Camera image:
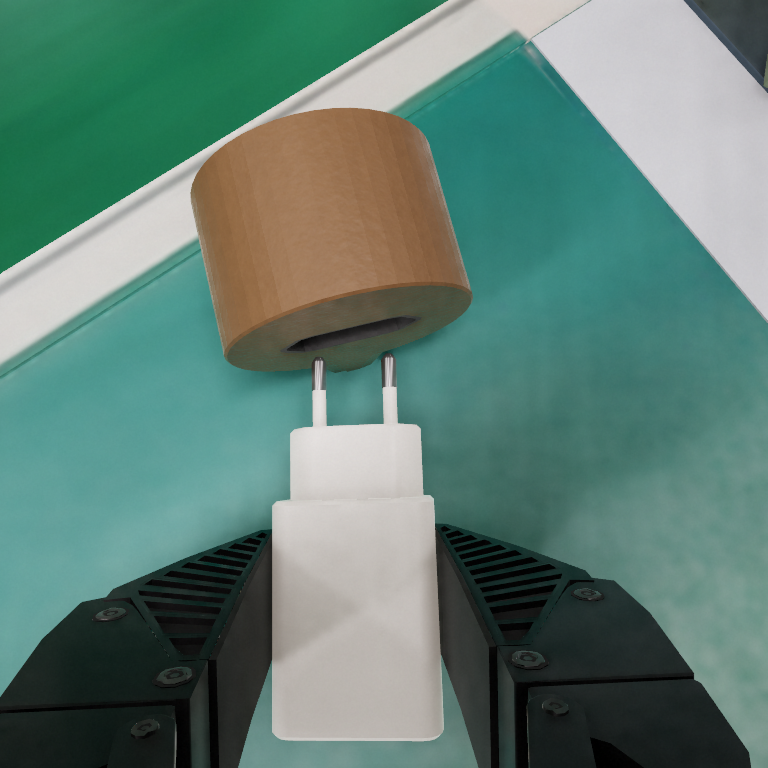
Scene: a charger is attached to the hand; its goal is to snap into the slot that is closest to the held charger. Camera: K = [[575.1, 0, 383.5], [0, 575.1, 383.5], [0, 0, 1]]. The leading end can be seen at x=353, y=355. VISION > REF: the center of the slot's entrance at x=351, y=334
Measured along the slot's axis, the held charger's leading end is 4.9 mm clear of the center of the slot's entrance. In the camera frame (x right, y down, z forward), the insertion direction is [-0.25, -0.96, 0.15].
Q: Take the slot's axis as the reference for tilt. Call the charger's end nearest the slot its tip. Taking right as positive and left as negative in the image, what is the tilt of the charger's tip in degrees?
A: 12.5°
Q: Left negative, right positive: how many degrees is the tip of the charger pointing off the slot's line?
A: 12.5°
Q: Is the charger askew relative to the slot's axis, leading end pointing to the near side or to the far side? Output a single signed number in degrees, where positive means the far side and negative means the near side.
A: 0.6
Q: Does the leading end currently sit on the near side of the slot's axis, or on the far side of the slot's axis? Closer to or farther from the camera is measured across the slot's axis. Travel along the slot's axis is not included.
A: Far side
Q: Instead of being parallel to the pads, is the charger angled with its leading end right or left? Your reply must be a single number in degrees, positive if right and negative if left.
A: -0.1
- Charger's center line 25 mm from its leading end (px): x=355, y=450
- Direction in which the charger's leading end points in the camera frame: [-0.03, -0.99, 0.17]
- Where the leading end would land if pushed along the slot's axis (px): x=349, y=338
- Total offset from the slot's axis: 3.1 mm
